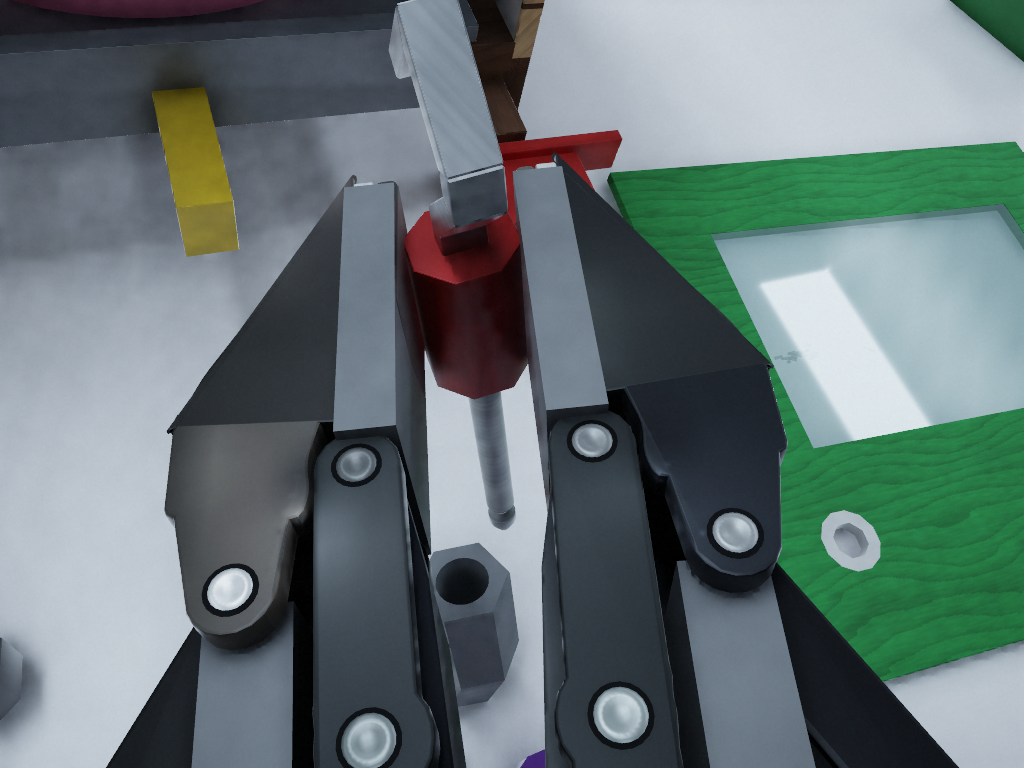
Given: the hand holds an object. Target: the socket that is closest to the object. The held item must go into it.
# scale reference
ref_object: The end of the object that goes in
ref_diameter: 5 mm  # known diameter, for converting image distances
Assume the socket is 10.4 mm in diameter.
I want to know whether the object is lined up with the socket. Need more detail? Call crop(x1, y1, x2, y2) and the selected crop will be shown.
crop(380, 410, 660, 690)
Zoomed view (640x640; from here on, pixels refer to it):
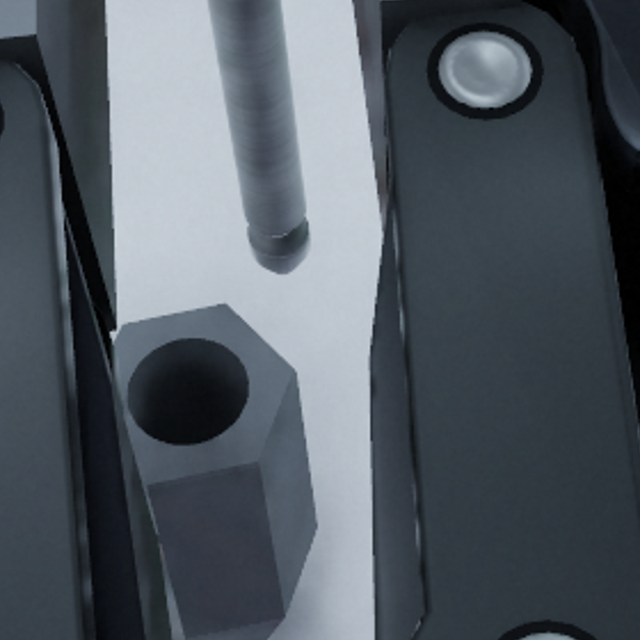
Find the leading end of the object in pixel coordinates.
(283, 264)
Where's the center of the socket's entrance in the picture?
(187, 390)
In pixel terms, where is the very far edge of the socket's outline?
(180, 339)
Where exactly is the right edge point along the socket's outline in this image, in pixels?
(248, 379)
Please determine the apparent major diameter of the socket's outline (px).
124 px
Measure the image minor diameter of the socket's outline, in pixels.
105 px
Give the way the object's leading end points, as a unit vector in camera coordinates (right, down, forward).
[0.06, 0.61, 0.79]
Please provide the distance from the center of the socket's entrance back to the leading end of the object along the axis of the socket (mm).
11.0 mm
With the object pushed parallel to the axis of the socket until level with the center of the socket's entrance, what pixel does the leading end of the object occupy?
(293, 338)
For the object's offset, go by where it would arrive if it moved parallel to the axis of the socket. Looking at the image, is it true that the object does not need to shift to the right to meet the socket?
Yes
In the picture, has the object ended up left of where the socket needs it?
No
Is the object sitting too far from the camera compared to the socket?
Yes
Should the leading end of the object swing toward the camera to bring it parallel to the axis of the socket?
yes
